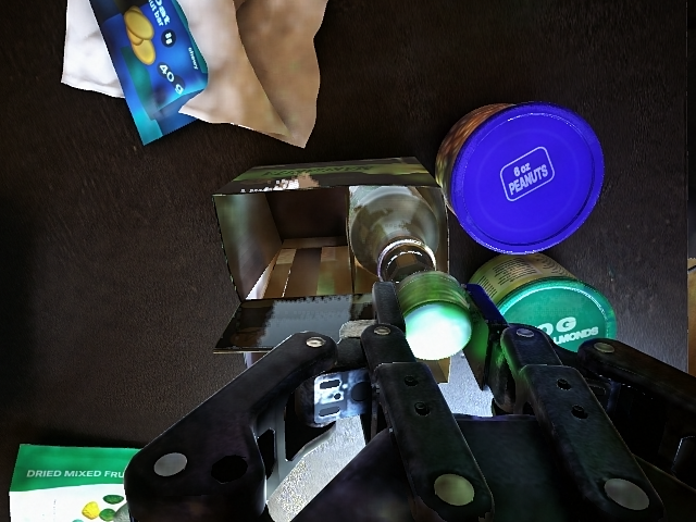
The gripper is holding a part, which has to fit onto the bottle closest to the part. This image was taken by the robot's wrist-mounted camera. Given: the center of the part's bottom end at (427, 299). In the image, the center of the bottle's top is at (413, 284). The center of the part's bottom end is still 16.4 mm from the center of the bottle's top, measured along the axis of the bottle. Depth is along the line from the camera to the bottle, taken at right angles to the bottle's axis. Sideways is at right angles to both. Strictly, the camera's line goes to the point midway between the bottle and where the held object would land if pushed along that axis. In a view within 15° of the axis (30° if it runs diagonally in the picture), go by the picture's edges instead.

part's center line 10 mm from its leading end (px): (431, 317)
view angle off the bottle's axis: 24°
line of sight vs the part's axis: 38°
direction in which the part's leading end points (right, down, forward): [0.00, -0.53, 0.85]
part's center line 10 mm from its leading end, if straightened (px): (432, 311)
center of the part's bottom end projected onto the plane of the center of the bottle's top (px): (419, 282)
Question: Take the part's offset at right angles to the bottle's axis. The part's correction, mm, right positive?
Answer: -2.8 mm
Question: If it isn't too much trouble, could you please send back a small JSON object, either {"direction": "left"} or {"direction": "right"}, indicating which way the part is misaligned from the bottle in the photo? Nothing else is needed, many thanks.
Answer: {"direction": "right"}
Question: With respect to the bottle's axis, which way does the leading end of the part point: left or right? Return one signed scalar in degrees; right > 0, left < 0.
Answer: 6
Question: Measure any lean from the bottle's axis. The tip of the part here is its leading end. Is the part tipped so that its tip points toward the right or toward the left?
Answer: Its tip points toward the right.
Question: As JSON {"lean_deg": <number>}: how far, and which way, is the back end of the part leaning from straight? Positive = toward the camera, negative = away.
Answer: {"lean_deg": -11}
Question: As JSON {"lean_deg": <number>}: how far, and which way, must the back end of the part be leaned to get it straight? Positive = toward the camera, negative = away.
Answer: {"lean_deg": 11}
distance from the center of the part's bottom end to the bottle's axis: 2.8 mm
